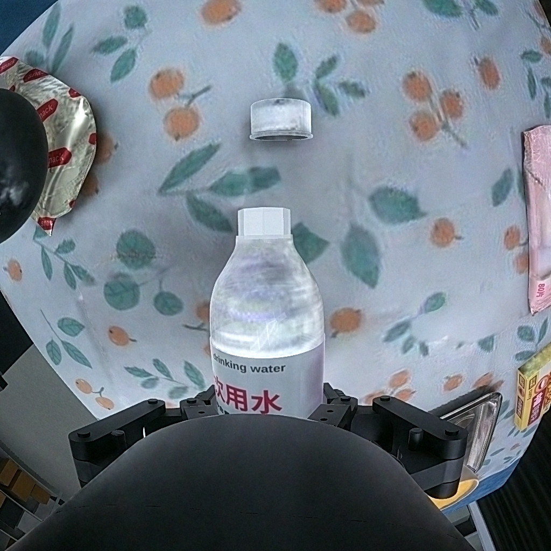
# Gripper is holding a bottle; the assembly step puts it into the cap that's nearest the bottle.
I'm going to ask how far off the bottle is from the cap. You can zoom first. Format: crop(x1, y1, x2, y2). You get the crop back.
crop(80, 90, 420, 430)
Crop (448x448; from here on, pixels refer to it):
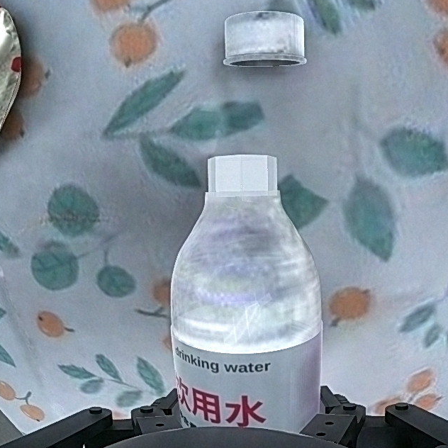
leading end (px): x=242, y=158
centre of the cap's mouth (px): x=265, y=63
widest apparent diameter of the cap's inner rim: 70 px
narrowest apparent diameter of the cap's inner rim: 6 px
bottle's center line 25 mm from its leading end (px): x=243, y=224
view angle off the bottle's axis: 84.6°
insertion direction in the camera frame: [-0.02, -0.93, -0.38]
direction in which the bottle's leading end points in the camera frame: [-0.02, -0.99, -0.14]
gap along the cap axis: 36.0 mm
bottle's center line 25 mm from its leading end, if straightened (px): x=244, y=221
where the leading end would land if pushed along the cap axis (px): x=239, y=61
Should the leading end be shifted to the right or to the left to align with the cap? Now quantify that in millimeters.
9.4 mm right
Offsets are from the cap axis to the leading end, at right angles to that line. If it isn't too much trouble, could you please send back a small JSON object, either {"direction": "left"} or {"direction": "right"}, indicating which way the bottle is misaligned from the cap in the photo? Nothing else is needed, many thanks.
{"direction": "left"}
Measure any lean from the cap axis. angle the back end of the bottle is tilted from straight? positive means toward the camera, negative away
+14.3°
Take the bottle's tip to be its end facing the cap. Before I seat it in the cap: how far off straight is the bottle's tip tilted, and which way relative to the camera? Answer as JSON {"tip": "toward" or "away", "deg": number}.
{"tip": "away", "deg": 14.3}
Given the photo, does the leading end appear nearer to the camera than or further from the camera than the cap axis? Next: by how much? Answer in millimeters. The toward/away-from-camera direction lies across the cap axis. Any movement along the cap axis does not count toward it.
Hard to tell from this view: somewhere between 12.0 mm nearer and 5.0 mm further. I'd look again from closer, or from another side.
